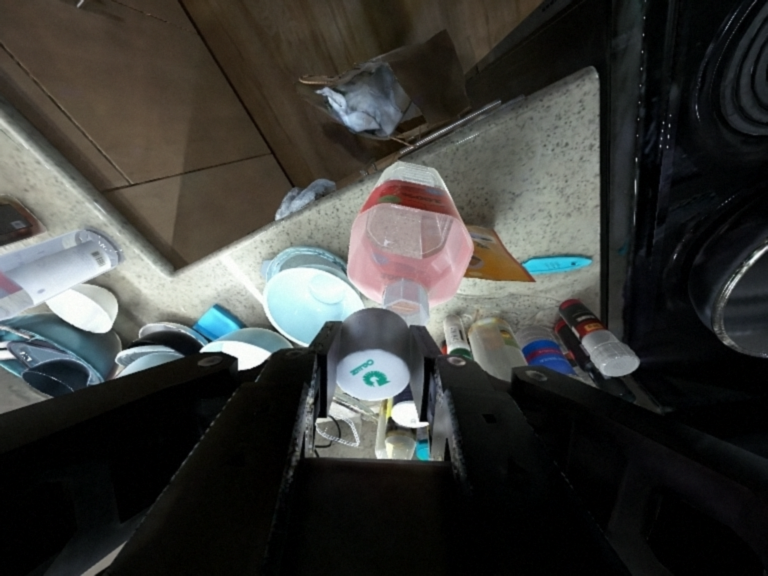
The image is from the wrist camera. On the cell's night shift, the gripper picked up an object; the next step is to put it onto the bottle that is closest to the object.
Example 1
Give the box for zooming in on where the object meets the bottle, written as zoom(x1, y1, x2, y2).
zoom(290, 230, 460, 400)
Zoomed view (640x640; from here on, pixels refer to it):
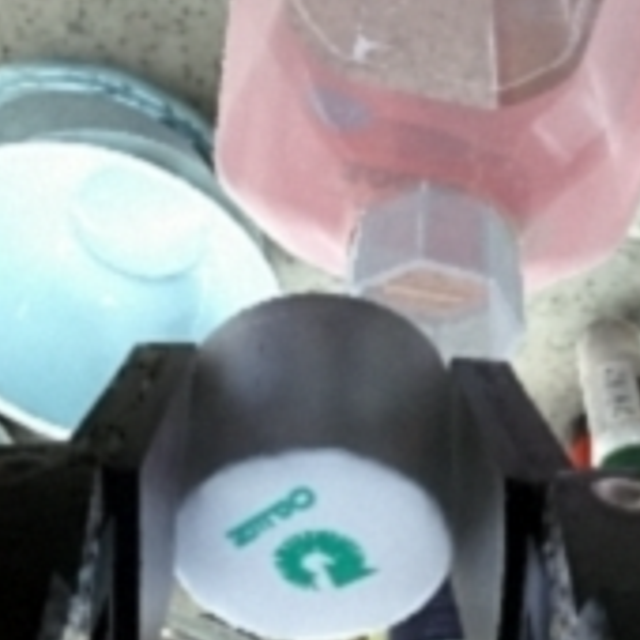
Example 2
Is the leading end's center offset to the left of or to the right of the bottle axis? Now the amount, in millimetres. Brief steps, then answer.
Leading end at [318, 399], bottle at [427, 335]
Gap along the axis ≈ 19.4 mm
Pushed straight on, it lands at [336, 300]
Its miss has a component of 94.8 px left
Scale that way ≈ 7.07 px/mm
Offset = 94.8 / 7.07 = 13.4 mm
Answer: Left, 13.4 mm
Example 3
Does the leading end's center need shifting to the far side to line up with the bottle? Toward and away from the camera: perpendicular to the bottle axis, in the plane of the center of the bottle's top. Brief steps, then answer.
Leading end at [318, 399], bottle at [427, 335]
Gap along the axis ≈ 19.4 mm
Pushed straight on, it lands at [336, 300]
Its miss has a component of 24.4 px to the near side
Scale that way ≈ 5.42 px/mm
Offset = 24.4 / 5.42 = 4.5 mm
Answer: Yes
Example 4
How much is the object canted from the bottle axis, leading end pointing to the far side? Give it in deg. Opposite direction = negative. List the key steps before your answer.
Leading end at [318, 399]
20 mm back along its center line: [313, 528]
If it were straight, that would be at [294, 536]
The difference has a component of 9.1 px to the near side
At about 6.03 px/mm, that's 9.1 / 6.03 = 1.5 mm
Its tail end leans asin(1.5 / 20) = 4° that way, so its leading end points to the far side
Answer: 4
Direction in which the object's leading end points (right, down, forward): [0.00, -0.50, 0.87]
